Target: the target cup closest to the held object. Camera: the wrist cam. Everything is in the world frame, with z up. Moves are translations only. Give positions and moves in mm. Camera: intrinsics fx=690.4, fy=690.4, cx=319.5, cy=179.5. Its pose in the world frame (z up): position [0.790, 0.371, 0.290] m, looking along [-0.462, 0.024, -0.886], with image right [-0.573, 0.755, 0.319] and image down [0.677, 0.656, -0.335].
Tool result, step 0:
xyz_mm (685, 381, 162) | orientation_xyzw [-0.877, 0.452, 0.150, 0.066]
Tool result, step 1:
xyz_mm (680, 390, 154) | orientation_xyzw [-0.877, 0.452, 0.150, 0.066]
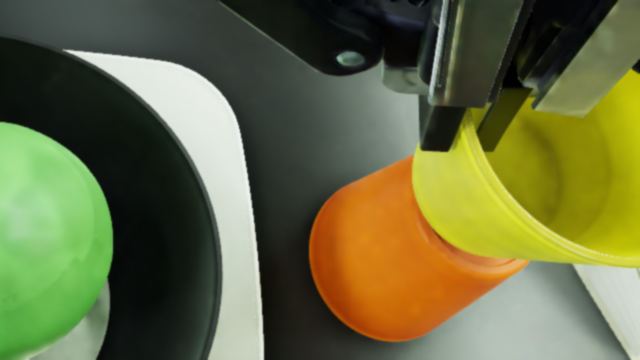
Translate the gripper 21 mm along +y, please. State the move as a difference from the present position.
(0, 21, 0)
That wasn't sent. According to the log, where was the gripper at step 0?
(685, 381, 162)
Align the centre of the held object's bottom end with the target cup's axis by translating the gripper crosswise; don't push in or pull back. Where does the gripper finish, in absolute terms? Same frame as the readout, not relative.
(682, 396, 154)
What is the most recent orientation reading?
[-0.877, 0.452, 0.150, 0.066]
